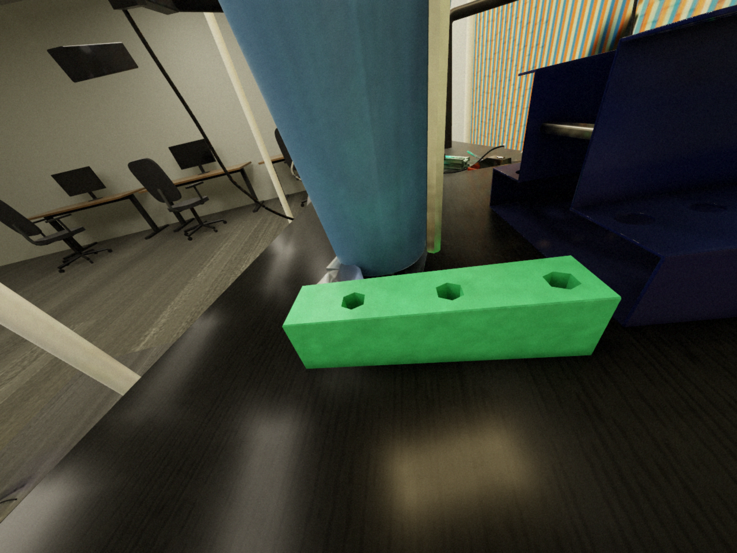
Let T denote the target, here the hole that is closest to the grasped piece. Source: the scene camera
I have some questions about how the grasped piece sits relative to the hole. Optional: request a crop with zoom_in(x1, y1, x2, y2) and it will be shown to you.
zoom_in(340, 120, 550, 330)
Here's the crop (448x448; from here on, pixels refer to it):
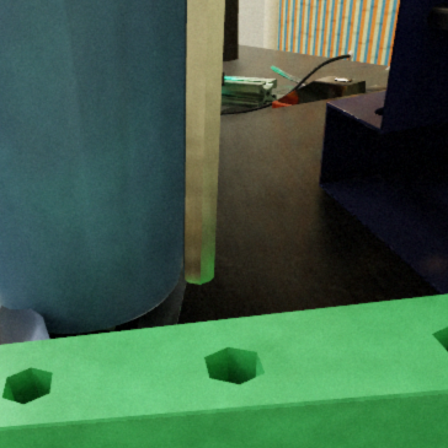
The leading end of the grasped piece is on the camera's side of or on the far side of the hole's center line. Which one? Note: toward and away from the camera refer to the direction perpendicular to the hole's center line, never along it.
Far side
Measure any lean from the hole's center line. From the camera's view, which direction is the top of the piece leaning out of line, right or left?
Right
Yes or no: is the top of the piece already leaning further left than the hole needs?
no
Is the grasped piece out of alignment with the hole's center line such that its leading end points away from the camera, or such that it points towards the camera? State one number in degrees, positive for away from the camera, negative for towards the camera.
-3
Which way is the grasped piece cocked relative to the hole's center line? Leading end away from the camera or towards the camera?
Towards
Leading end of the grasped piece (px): (197, 279)
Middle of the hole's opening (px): (233, 364)
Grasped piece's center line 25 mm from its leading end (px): (204, 87)
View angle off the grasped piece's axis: 63 deg
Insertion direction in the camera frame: [0.19, 0.81, 0.56]
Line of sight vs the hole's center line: 50 deg
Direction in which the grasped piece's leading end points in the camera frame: [0.12, 0.84, 0.54]
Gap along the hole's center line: 14.3 mm
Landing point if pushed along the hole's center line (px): (201, 357)
